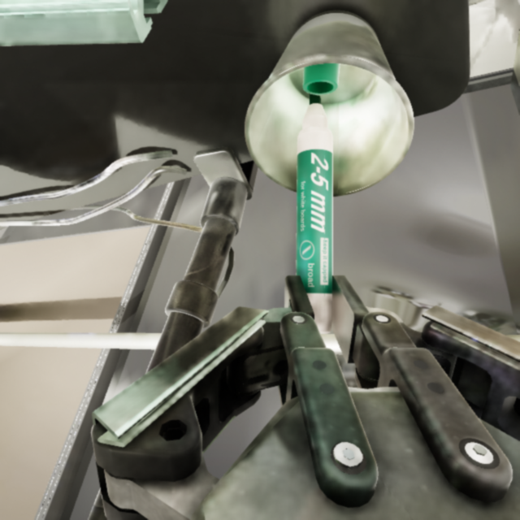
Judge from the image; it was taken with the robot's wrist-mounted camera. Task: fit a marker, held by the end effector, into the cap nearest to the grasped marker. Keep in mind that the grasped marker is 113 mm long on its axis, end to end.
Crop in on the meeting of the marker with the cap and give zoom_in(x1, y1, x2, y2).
zoom_in(270, 60, 380, 170)
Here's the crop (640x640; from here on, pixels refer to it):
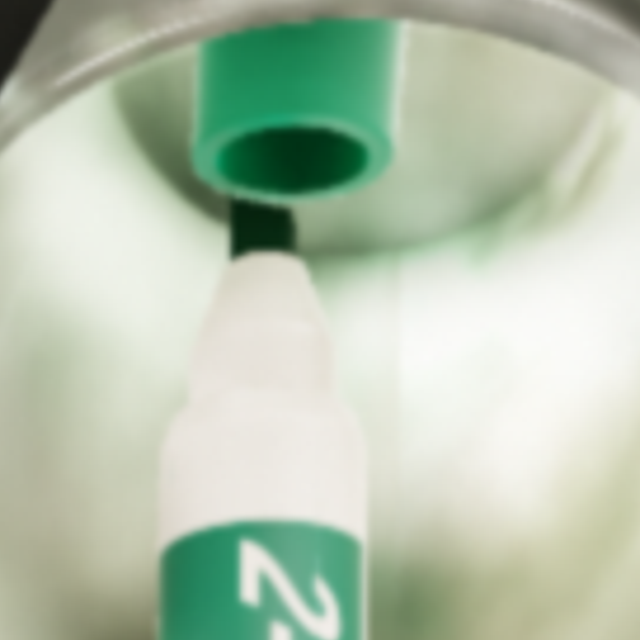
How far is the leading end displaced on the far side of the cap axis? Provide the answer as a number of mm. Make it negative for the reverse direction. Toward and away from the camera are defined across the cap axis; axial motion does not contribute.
3.6
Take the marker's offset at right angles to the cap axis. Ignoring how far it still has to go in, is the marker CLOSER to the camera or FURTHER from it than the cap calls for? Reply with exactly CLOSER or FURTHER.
FURTHER
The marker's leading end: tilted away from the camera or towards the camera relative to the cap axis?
away
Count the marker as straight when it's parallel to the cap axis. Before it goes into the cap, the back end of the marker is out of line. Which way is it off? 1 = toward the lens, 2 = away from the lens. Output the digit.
1
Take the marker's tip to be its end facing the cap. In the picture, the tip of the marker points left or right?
left
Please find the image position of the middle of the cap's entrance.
[292, 160]
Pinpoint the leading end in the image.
[256, 198]
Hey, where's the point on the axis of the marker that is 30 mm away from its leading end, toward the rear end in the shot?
[254, 550]
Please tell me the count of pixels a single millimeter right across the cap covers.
12.4
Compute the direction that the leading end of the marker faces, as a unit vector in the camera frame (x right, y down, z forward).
[0.02, -1.00, 0.09]
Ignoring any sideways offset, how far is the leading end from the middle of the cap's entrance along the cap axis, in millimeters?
1.5 mm
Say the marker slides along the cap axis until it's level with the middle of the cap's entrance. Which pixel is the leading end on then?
[256, 180]
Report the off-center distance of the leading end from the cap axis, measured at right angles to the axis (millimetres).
4.6 mm
